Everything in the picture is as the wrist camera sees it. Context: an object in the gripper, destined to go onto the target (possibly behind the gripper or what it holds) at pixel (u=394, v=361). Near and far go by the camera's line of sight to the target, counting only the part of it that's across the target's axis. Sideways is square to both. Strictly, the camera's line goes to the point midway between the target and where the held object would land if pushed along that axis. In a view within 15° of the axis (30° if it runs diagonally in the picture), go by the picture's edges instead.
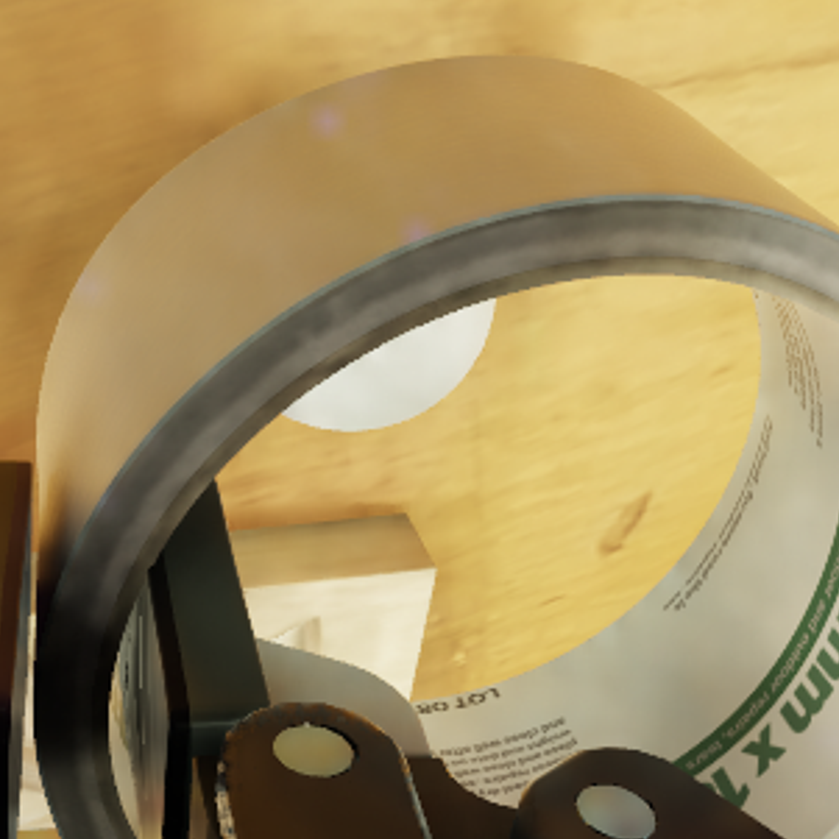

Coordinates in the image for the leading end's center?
[444, 440]
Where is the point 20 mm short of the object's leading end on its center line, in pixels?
[492, 533]
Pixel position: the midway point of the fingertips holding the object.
[73, 569]
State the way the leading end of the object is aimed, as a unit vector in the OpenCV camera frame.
[-0.14, -0.56, 0.82]
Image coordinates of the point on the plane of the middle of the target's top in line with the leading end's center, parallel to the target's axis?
[388, 344]
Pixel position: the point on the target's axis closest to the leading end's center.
[450, 457]
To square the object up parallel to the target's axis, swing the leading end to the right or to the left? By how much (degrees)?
left, 1.3 degrees
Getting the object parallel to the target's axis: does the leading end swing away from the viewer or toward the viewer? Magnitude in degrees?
toward, 9.8 degrees
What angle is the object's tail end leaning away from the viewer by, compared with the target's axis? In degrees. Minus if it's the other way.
-9.8
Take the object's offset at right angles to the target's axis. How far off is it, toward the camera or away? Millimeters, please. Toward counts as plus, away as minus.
+3 mm
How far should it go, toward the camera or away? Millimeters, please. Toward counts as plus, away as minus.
-3 mm
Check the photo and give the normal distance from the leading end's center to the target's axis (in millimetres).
3 mm
